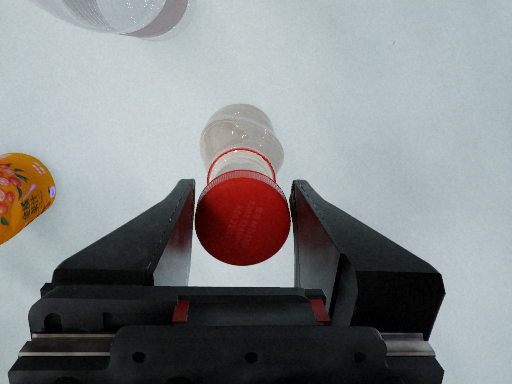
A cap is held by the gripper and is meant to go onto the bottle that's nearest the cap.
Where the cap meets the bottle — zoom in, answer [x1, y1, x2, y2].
[120, 130, 310, 320]
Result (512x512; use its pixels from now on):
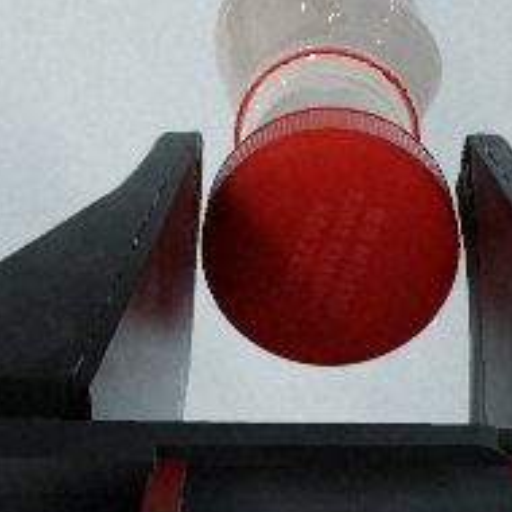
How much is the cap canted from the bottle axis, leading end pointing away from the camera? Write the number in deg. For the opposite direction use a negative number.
1.1
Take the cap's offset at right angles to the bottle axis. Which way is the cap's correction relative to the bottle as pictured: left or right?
Left
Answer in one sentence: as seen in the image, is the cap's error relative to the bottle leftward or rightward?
Its error is rightward.
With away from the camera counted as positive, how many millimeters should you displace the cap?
6 mm
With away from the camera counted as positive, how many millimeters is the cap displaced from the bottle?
-6 mm
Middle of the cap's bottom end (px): [330, 225]
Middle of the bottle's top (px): [326, 158]
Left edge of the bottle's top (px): [241, 154]
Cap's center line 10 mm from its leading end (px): [331, 251]
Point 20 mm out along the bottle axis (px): [324, 195]
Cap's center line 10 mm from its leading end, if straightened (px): [329, 252]
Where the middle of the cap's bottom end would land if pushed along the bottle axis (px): [334, 132]
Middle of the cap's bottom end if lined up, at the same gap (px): [320, 257]
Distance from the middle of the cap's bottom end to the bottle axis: 6 mm
